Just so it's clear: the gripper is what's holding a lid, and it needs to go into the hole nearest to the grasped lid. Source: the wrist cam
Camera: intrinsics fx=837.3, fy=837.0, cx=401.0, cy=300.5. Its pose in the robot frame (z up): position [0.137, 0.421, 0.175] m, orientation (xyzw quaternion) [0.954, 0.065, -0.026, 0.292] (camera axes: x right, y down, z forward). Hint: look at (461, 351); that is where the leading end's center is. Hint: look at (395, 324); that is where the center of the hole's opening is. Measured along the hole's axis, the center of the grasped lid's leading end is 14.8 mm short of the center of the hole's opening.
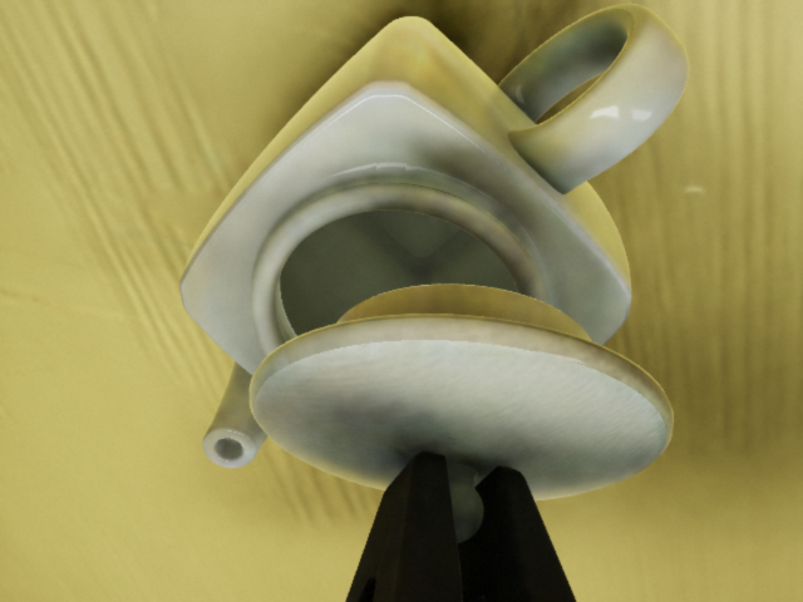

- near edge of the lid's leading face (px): (475, 282)
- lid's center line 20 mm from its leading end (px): (451, 489)
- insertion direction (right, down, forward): [0.09, -0.55, 0.83]
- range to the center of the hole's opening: 13.4 cm
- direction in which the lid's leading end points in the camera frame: [0.10, -0.85, 0.51]
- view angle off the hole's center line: 35.8 degrees
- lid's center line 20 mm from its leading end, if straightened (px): (456, 451)
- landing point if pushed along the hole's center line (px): (464, 293)
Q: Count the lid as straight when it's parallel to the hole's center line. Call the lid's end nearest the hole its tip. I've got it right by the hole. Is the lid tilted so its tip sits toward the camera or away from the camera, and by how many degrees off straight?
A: Tip toward the camera, 25.2°
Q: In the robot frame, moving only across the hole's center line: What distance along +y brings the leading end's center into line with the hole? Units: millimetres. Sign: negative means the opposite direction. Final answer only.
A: -7.6
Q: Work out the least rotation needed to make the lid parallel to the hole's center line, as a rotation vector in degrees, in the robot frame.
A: [-25, -2, 0]
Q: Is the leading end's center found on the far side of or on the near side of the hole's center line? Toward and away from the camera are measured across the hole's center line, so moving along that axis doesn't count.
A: near side
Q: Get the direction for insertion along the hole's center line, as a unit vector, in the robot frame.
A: [0.00, 0.00, -1.00]
